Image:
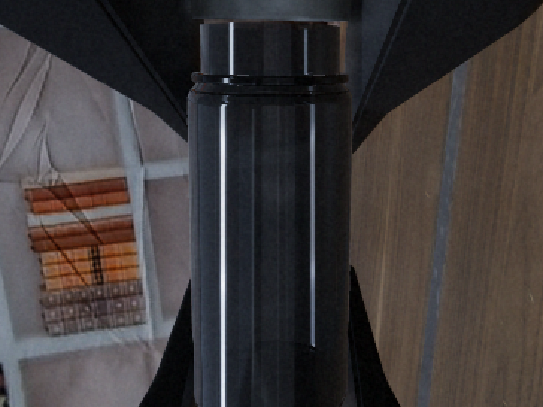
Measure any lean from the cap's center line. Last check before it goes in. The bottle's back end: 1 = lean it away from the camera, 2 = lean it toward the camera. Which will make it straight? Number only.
1
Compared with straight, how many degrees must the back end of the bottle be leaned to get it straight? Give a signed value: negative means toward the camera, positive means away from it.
+3°
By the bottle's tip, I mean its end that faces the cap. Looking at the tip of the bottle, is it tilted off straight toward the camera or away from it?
Away
